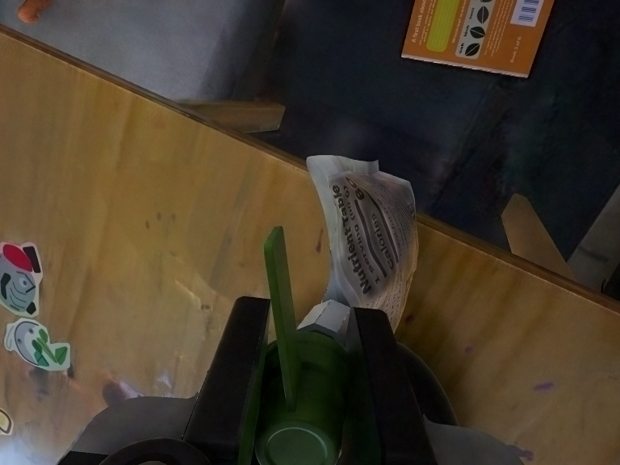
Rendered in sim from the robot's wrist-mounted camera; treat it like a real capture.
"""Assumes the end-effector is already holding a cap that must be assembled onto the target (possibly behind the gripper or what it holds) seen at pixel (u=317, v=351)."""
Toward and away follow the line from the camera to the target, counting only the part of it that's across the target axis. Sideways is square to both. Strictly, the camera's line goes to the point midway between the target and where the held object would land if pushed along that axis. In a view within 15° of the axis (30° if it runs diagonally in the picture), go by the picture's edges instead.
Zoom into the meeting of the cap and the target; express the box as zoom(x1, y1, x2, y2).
zoom(190, 225, 430, 465)
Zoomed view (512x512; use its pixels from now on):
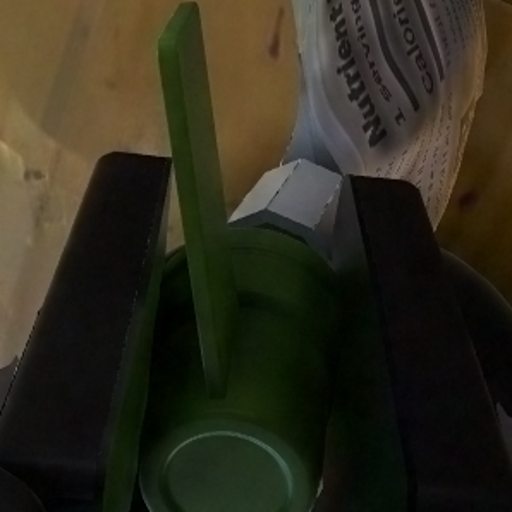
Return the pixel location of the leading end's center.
(250, 312)
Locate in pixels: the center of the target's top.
(272, 270)
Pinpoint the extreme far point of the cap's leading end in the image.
(209, 384)
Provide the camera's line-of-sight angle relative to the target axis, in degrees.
34.5
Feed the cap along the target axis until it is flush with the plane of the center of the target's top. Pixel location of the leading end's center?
(264, 288)
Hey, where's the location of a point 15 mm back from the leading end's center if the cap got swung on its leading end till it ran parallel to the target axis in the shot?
(187, 419)
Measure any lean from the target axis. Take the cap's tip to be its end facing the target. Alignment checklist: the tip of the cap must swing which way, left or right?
right
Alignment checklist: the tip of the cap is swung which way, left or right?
left
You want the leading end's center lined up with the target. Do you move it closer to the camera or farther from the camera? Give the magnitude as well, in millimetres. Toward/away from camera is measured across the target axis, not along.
2.2 mm closer
